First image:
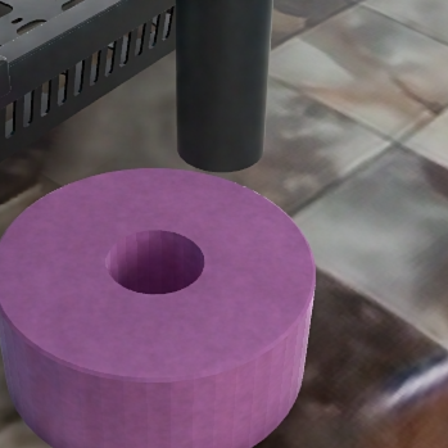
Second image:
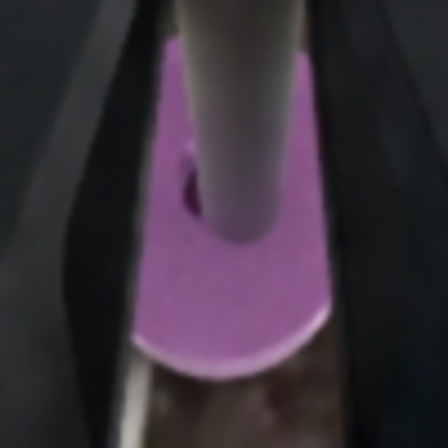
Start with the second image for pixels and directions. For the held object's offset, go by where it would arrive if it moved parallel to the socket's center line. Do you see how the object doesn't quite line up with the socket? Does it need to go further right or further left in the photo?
It needs to go further left.
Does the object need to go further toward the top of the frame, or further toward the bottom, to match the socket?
Further toward the top
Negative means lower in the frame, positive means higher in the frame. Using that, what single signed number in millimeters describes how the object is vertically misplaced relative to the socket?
-13 mm
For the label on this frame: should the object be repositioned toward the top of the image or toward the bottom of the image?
Top
